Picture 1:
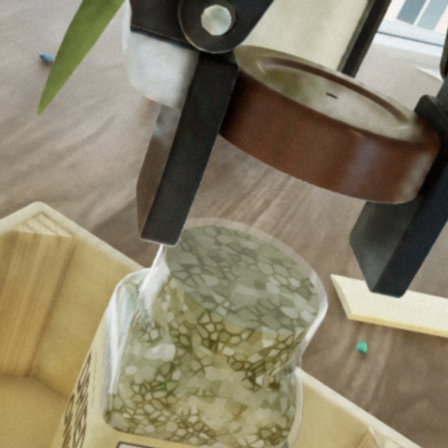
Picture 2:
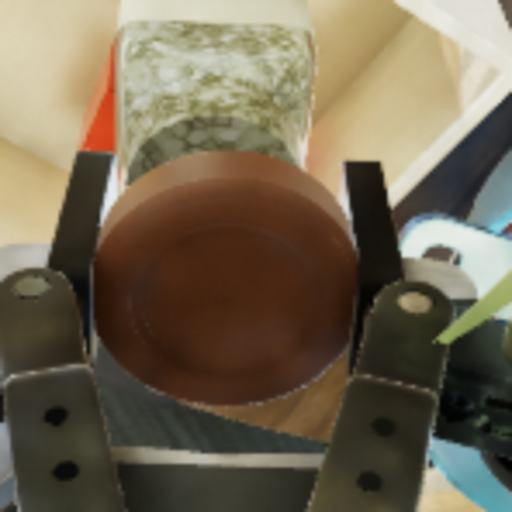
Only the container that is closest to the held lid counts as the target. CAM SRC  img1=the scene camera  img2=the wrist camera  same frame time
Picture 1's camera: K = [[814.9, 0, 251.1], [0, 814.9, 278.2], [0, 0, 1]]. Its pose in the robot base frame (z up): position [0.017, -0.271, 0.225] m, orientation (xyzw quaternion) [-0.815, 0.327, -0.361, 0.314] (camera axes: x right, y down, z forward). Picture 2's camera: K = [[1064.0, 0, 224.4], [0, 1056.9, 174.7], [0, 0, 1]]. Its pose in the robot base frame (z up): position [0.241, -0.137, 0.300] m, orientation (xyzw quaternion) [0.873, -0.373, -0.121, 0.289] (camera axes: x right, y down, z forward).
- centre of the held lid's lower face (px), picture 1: [309, 147]
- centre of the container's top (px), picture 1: [247, 271]
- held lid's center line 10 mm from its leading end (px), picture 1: [329, 99]
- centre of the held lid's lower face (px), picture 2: [225, 264]
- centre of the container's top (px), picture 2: [213, 192]
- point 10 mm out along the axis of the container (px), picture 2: [212, 224]
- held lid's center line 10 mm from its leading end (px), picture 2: [225, 298]
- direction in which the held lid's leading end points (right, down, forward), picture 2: [0.00, -0.48, 0.88]
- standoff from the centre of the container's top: 27.8 mm
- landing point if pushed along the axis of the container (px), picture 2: [225, 168]
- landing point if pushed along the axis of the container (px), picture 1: [253, 257]
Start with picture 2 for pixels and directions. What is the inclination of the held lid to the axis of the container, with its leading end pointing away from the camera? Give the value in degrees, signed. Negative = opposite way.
8
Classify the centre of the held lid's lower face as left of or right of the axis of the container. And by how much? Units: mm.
2.3 mm right
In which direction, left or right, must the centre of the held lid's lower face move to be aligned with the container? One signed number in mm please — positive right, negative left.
-2.3
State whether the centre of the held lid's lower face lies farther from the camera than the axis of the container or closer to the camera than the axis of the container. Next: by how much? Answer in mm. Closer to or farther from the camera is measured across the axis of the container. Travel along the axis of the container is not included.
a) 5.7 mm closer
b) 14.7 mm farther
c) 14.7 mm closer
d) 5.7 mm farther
a
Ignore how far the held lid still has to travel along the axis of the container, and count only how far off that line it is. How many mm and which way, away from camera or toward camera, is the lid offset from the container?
5.7 mm toward the camera.
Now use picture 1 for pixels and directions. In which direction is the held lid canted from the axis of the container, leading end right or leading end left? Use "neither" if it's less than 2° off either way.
right
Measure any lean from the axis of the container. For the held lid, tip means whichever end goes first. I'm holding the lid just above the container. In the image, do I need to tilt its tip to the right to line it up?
No
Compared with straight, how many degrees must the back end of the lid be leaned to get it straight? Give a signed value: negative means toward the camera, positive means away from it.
-7°
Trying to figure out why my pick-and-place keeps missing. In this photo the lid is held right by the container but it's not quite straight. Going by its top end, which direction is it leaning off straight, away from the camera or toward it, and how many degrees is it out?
Away from the camera, 7°
